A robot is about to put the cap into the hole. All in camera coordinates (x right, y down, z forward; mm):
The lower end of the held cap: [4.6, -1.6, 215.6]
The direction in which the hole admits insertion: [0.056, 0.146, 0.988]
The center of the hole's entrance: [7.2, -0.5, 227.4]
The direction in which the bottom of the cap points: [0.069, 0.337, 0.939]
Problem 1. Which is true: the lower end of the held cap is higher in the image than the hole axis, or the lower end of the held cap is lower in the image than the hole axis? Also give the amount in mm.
lower, 0.6 mm
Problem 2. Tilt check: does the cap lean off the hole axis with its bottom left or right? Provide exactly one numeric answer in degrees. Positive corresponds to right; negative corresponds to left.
1
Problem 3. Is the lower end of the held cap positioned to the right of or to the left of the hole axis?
left
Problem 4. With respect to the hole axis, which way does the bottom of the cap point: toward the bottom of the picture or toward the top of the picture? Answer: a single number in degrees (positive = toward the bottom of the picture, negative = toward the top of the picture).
11
